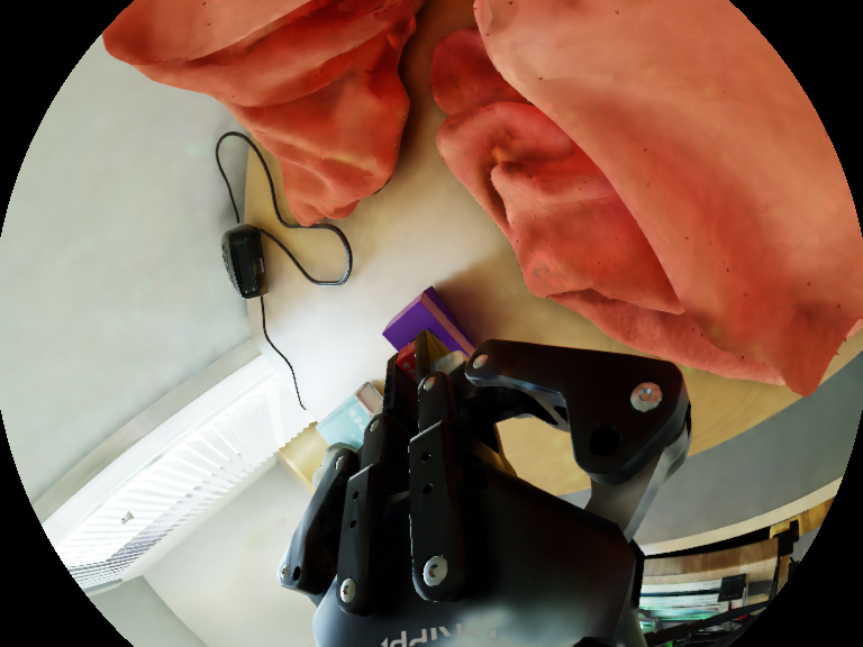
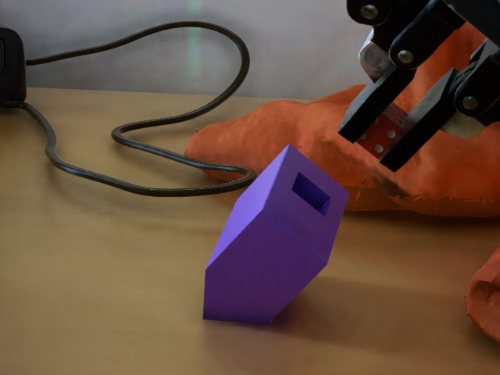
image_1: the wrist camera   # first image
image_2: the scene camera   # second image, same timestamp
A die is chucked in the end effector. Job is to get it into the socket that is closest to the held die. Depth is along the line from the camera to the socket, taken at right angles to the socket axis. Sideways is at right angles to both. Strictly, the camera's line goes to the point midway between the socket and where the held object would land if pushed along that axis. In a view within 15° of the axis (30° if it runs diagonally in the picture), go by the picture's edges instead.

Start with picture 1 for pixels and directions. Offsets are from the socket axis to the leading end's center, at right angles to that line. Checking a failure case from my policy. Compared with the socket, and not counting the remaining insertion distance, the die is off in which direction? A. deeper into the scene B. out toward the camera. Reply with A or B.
B
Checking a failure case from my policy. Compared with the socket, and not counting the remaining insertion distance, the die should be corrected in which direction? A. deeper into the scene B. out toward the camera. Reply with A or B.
A
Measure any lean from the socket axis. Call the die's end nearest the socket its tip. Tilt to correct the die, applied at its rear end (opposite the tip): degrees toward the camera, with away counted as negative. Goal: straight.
4°
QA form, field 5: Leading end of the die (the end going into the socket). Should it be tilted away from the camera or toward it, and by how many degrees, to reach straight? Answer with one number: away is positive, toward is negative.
4°
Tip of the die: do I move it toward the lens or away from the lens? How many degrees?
Away from the lens, 4°
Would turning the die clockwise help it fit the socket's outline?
No.
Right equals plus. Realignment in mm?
2.0 mm
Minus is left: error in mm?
-2.0 mm
